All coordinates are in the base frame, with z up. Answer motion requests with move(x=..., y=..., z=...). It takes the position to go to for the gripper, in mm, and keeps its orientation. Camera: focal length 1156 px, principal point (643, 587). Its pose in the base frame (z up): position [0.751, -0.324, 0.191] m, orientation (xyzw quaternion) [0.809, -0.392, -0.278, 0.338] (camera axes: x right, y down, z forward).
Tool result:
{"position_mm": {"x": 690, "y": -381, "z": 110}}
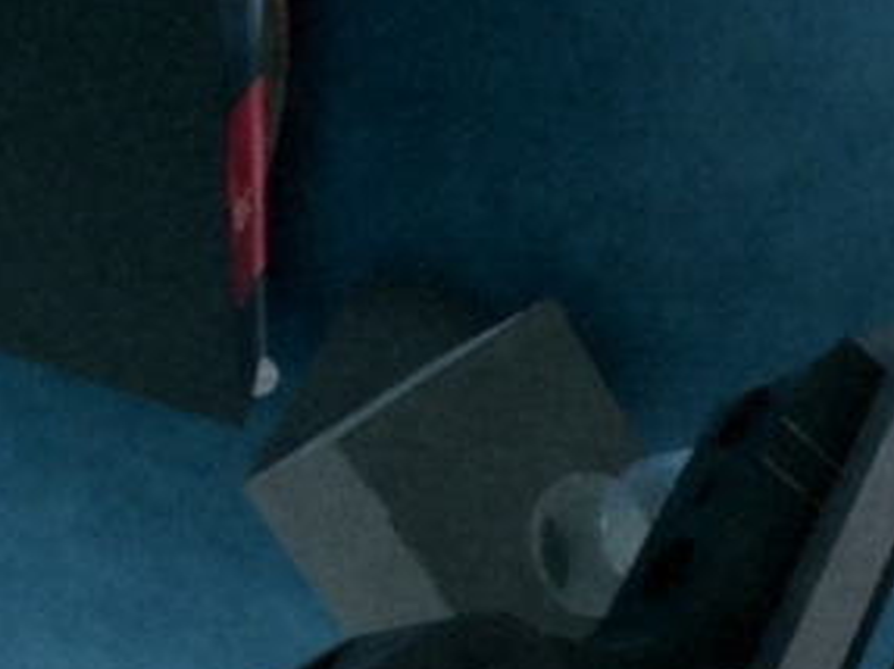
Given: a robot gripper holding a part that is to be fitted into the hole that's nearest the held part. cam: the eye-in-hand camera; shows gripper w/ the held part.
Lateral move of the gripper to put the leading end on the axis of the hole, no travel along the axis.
move(x=690, y=-383, z=108)
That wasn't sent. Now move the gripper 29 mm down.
move(x=690, y=-381, z=81)
